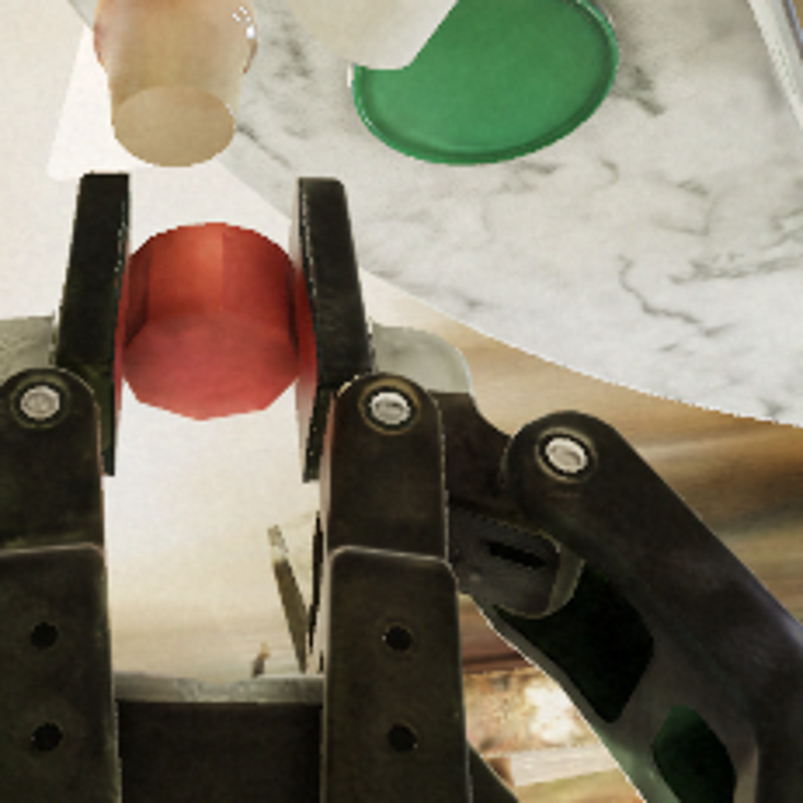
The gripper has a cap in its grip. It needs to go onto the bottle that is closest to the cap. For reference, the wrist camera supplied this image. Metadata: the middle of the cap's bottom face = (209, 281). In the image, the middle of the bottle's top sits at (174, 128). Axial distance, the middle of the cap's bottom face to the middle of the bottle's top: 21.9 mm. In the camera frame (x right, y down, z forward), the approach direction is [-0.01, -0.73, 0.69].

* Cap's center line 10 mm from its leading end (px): (209, 340)
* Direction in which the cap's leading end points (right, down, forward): [0.00, -0.68, 0.73]
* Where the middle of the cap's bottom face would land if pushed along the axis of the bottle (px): (209, 162)
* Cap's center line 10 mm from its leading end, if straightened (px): (209, 343)
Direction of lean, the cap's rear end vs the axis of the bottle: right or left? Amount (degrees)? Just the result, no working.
0°
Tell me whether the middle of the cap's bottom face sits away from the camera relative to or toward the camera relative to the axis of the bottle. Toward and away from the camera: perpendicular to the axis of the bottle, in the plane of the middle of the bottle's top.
Away
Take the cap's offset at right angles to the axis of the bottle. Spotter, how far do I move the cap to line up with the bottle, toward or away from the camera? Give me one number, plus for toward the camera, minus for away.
+7.6 mm
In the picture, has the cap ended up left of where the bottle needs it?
No
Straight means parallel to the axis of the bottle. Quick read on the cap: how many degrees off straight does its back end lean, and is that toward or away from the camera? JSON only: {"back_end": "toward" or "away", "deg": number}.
{"back_end": "toward", "deg": 4}
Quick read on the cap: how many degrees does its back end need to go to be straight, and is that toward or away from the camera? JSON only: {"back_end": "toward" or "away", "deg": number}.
{"back_end": "away", "deg": 4}
